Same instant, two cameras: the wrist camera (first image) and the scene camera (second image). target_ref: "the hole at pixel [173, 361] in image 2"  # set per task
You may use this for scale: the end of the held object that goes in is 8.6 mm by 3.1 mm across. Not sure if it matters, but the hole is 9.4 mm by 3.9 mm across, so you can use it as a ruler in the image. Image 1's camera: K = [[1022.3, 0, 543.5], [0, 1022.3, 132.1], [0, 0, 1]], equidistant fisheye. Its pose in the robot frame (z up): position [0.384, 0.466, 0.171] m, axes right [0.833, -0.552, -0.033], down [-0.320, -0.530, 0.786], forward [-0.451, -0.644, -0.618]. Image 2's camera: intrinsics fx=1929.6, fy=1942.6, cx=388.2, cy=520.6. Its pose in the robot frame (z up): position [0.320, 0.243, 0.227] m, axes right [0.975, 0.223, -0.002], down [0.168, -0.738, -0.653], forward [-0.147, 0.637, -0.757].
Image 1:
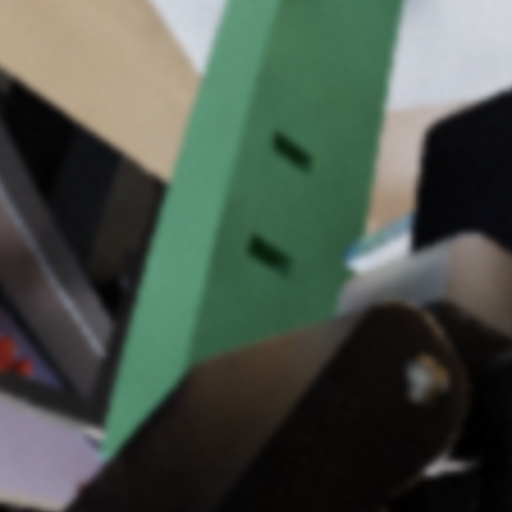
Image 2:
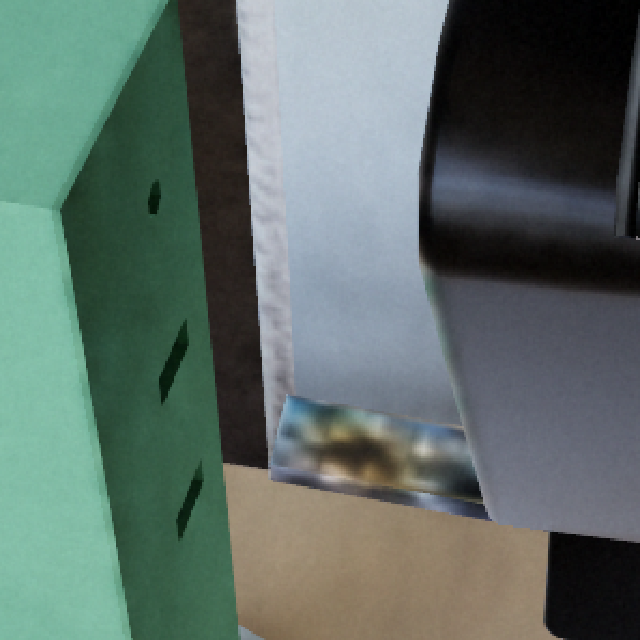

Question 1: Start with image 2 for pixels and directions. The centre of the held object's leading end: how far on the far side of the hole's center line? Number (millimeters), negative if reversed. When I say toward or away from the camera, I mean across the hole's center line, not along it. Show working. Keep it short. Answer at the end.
Image 2: leading end at [277, 437], hole at [173, 361]
Image 1: leading end at [362, 263], hole at [270, 256]
Let g be the gap along the axis, d the offset away from image 2's camera, and s the offset downward in image 2
s ≈ 5.7 mm
In image 2 it looks 11.1 mm out along the axis: 0.96 g + 0.27 d = 11.1
In image 1 it looks 6.3 mm across the axis (down is positive): -1.0 d - 0.01 s = 6.3
Solving: g = 13.4 mm, d = -6.4 mm
=> -6.4

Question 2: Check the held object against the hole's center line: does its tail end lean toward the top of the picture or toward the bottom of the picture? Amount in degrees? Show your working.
Leading end at [277, 437]
10 mm back along its center line: [377, 455]
If it were straight, that would be at [376, 453]
The difference has a component of 2.1 px toward the bottom of the picture
At about 10.29 px/mm, that's 2.1 / 10.29 = 0.2 mm
Its tail end leans asin(0.2 / 10) = 1° that way, so its leading end points toward the top of the picture
=> Down, 1°

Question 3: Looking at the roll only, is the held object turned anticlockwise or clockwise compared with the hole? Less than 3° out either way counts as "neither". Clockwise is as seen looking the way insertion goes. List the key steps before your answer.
Across its leading end, its midline runs from [268, 473] to [286, 401]
Matched to the hole, that would run from [268, 468] to [286, 406]
So it's rolled about 10° anticlockwise
=> Anticlockwise

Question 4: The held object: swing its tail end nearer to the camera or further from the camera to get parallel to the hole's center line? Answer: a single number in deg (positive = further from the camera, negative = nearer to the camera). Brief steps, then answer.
If it were straight, the held object would be seen about 78° from end-on
It's seen about 84° from end-on
Its tail end leans 84 - 78 = 6° further from the camera, so its leading end points nearer to the camera
=> -6

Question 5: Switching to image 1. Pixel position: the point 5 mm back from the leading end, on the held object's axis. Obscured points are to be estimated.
[384, 252]

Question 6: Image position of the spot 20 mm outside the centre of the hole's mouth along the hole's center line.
[358, 223]

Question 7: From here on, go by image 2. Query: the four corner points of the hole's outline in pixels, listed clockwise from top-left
[185, 316], [188, 344], [162, 407], [158, 380]

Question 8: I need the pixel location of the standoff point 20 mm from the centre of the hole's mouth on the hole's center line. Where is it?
[363, 392]

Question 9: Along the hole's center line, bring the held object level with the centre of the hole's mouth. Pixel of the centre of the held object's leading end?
[148, 415]

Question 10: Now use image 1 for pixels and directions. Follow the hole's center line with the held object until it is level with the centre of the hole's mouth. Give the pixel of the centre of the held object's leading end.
[305, 283]

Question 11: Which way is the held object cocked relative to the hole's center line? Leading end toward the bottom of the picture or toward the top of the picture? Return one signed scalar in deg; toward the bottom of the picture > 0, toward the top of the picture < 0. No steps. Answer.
6

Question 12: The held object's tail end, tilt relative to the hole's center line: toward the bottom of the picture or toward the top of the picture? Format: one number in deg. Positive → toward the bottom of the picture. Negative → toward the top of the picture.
-6

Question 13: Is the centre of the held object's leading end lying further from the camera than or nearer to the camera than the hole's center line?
Further

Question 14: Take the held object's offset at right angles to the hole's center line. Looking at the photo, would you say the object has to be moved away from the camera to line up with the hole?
No
